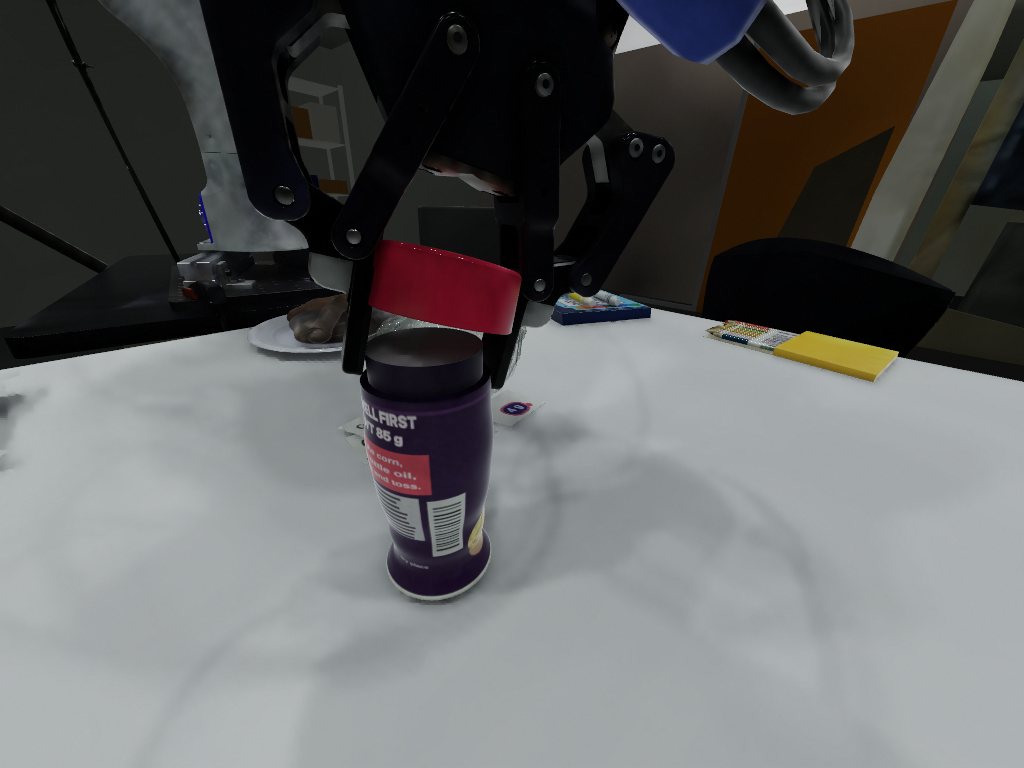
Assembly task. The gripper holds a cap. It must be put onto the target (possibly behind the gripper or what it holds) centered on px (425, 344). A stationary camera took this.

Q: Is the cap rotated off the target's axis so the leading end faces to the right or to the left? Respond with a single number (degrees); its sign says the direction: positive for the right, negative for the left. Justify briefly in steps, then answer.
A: Leading end at (441, 318)
20 mm back along its center line: (452, 260)
If it were straight, that would be at (438, 259)
The difference has a component of 13.7 px to the right
At about 2.99 px/mm, that's 13.7 / 2.99 = 4.6 mm
Its top leans asin(4.6 / 20) = 13° that way, so its leading end points to the left
=> -13
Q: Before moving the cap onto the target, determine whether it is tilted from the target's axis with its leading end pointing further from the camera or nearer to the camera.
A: nearer
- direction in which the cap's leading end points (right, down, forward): [-0.22, 0.95, 0.21]
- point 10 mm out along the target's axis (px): (423, 317)
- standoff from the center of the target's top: 9.6 mm
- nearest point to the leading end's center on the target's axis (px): (423, 318)
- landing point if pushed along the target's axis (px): (443, 343)
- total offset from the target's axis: 6.4 mm
